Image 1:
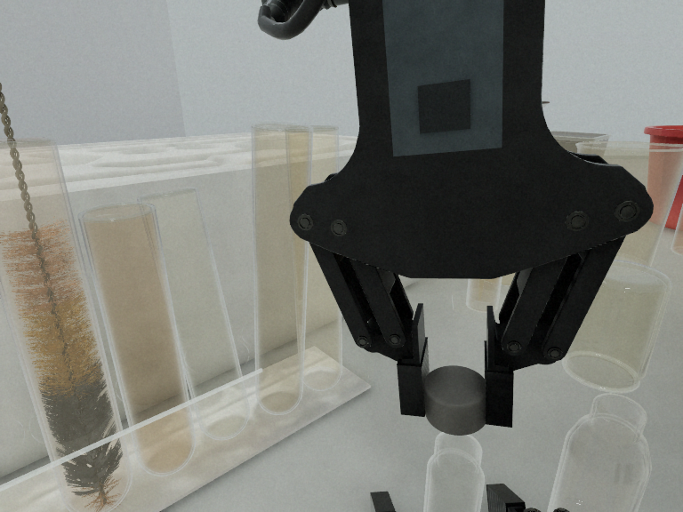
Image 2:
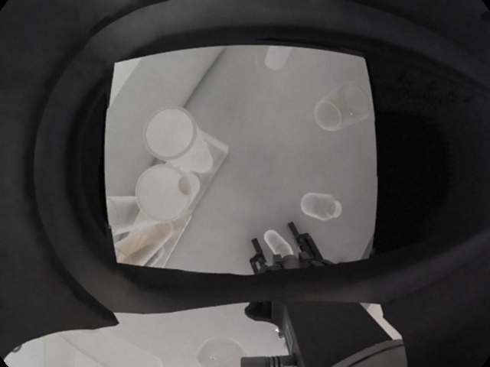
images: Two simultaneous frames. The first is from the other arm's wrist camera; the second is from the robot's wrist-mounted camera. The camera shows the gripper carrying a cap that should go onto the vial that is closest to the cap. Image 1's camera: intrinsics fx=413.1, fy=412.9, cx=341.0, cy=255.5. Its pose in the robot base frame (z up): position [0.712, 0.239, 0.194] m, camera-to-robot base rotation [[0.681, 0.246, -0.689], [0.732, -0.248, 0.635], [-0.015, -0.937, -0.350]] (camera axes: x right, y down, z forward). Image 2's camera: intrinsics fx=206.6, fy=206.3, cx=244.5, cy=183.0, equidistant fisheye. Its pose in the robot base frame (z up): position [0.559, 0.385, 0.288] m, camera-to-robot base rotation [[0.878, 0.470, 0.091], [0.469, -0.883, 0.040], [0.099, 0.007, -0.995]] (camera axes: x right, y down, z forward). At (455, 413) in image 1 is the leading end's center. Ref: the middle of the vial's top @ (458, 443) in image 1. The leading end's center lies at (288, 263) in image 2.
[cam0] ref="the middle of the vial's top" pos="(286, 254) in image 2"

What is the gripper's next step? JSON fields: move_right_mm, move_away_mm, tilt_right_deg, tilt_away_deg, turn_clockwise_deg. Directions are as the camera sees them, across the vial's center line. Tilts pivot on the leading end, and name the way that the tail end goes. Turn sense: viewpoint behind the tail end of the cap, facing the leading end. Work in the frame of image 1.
{"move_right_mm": 1.9, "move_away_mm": 3.5, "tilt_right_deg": 5, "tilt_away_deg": 3, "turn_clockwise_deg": 0}
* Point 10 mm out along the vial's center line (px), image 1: (460, 420)
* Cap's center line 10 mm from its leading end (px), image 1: (455, 389)
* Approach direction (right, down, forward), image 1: [0.01, 0.94, 0.35]
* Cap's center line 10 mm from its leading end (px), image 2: (291, 267)
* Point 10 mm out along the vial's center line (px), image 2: (289, 257)
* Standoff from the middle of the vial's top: 15.7 mm
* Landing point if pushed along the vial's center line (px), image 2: (284, 257)
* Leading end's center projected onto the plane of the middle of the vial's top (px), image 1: (452, 449)

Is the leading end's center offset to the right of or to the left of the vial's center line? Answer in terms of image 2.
Left

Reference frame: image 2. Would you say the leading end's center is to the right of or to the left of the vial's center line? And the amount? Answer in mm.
1.9 mm left
